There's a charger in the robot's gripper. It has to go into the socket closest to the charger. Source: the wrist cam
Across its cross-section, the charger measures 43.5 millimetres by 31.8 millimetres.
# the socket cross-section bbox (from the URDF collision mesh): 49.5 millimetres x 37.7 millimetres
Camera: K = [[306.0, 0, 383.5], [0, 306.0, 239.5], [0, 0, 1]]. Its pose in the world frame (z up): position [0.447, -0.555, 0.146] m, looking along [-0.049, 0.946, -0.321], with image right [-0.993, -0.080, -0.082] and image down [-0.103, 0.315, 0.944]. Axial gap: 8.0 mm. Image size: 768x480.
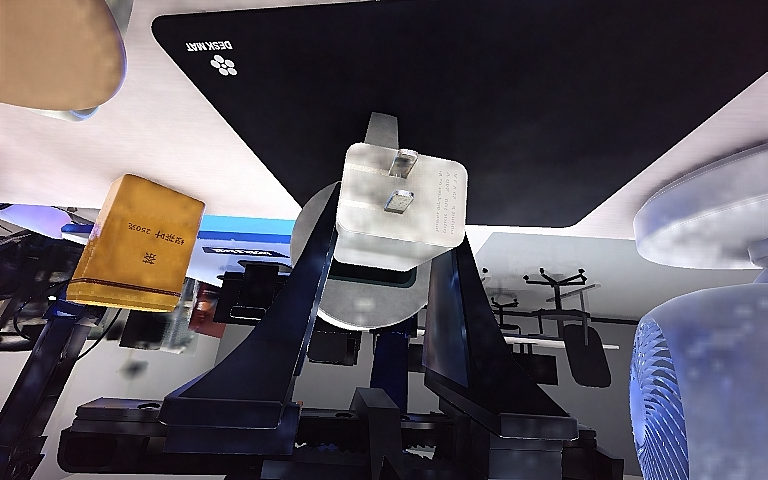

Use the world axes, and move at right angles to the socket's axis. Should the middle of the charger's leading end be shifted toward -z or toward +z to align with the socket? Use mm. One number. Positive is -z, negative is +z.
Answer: -2.6
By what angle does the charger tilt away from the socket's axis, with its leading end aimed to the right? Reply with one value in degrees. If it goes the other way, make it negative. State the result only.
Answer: 2.1
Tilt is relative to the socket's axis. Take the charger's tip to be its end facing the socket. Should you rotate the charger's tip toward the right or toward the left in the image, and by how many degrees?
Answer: Toward the left, 2.1°
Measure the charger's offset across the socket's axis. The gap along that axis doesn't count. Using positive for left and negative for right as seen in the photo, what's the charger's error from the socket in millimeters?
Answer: -1.3 mm
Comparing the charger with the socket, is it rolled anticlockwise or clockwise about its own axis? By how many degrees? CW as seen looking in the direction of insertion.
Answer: Clockwise, 0.7°
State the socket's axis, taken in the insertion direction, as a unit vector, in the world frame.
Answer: [0.13, 0.99, 0.00]
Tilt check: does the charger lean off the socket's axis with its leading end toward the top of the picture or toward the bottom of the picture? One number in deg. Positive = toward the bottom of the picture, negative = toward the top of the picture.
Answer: -4.9
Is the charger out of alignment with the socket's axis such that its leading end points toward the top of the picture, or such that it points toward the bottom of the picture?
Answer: Up
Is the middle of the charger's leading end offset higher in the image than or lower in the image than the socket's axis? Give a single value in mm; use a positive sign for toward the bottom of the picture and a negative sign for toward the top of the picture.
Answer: -2.4
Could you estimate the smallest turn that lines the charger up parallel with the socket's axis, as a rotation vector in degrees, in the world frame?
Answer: [5, -1, -2]
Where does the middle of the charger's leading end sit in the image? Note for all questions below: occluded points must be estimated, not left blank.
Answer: x=376, y=238
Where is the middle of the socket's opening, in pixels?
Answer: x=371, y=246
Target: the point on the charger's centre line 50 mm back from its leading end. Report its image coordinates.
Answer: x=396, y=209
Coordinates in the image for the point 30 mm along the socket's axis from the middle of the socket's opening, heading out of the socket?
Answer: x=382, y=229
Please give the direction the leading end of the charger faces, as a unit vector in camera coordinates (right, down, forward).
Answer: [-0.17, 0.22, 0.96]
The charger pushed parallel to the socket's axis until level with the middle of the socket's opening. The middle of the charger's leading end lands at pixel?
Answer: x=373, y=242
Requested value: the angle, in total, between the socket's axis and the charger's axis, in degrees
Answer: 5.4°
